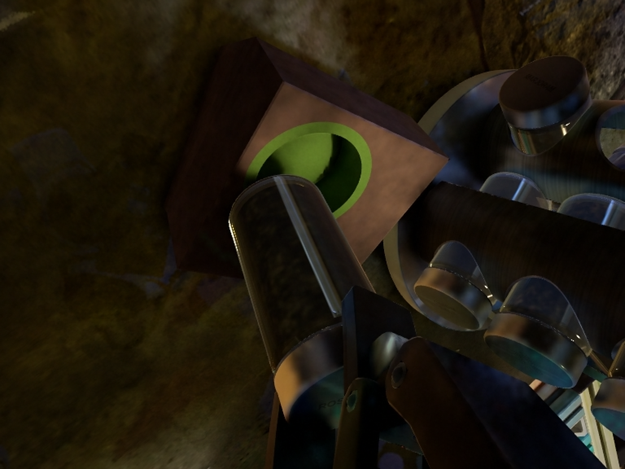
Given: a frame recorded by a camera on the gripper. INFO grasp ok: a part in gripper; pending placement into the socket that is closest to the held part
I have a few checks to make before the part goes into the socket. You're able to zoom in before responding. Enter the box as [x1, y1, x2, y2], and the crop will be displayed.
[150, 100, 480, 430]
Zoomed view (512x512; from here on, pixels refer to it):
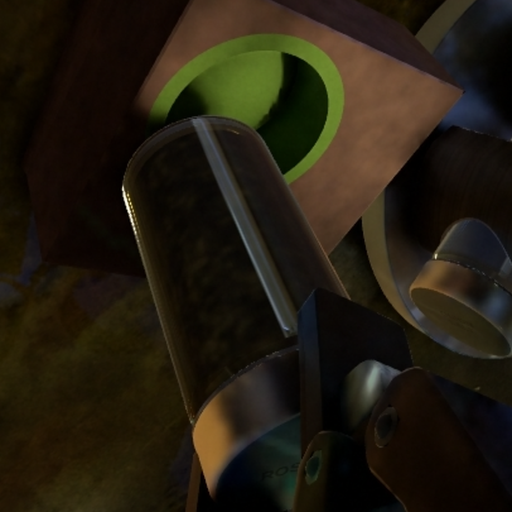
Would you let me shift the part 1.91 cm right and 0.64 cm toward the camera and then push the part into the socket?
Yes. It's already straight, so go ahead.
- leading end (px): (195, 172)
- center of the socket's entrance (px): (247, 127)
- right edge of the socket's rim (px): (326, 89)
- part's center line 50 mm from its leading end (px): (250, 303)
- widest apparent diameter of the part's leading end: 146 px
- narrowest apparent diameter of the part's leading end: 107 px
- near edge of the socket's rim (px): (220, 61)
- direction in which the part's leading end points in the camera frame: [-0.32, -0.67, 0.67]
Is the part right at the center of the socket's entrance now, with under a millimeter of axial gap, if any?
yes
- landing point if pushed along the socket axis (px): (194, 170)
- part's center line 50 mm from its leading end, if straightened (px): (252, 305)
